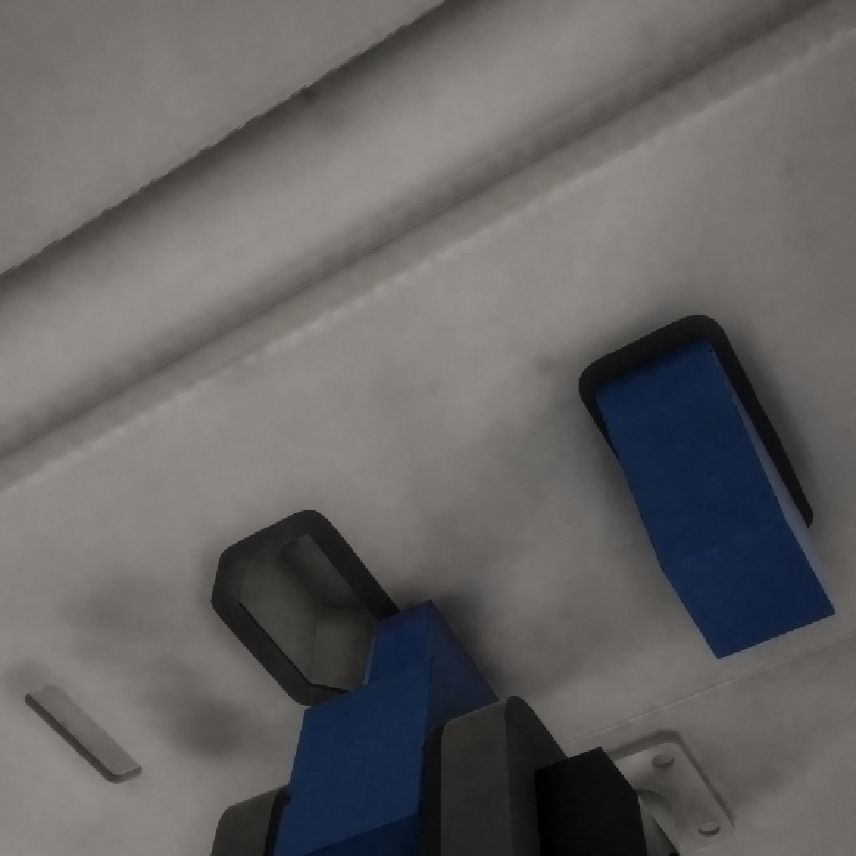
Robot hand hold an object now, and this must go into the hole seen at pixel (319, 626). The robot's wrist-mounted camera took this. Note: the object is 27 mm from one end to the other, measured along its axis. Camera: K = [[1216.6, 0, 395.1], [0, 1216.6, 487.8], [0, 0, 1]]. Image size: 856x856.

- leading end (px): (442, 687)
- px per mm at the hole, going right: 11.1
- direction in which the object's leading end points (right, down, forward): [0.09, -0.50, 0.86]
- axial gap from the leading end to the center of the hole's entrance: 3 mm
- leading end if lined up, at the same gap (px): (316, 649)
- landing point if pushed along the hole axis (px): (442, 663)
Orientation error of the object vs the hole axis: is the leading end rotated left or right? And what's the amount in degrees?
right, 4°
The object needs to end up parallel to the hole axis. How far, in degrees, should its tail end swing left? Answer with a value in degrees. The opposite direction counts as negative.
-4
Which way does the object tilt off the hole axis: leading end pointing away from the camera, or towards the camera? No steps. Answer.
away
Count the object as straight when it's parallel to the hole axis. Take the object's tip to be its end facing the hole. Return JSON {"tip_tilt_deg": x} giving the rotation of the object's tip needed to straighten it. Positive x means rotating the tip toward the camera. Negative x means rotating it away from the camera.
{"tip_tilt_deg": 4}
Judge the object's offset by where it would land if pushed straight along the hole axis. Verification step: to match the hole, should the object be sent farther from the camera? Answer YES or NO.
NO
